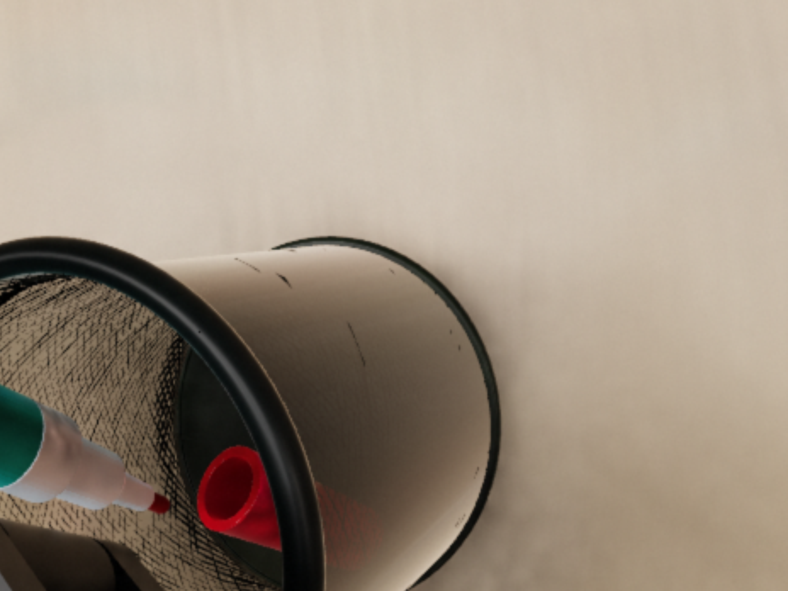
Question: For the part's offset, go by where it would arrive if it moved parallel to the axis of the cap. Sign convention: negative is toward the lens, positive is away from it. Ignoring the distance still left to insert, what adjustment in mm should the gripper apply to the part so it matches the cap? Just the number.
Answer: -9.8

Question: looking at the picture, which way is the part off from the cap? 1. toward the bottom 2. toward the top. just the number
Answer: 1

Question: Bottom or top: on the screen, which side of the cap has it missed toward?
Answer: bottom

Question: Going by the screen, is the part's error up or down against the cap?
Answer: The error is down on the screen.

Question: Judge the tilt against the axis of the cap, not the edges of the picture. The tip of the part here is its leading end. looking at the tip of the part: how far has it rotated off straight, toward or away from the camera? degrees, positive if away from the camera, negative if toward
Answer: +11°

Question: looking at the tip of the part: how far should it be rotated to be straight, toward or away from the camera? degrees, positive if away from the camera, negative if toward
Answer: -11°
